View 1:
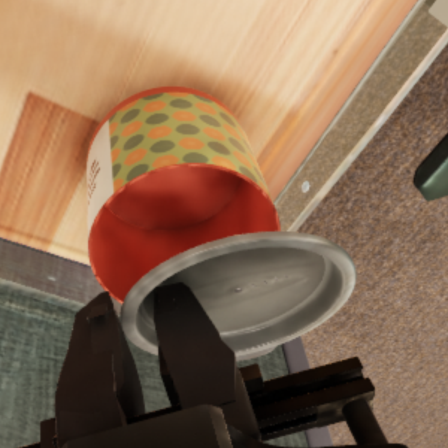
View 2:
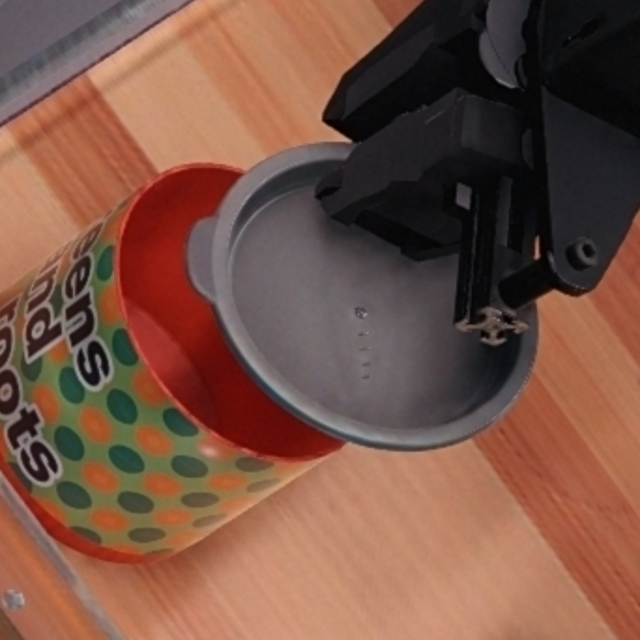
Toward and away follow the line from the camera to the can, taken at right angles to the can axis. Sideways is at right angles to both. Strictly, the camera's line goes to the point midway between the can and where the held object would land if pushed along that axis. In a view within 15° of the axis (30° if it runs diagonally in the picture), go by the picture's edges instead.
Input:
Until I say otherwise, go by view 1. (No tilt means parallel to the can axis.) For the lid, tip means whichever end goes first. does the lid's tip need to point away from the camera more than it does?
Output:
yes
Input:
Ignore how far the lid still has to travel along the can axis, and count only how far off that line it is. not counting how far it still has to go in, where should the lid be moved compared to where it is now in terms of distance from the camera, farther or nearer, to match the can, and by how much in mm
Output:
farther, 5.4 mm
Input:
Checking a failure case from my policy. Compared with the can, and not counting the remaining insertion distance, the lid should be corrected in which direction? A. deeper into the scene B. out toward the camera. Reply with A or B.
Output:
A
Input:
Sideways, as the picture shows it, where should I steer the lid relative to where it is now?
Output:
Further left
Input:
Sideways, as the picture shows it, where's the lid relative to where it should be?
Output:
Too far right
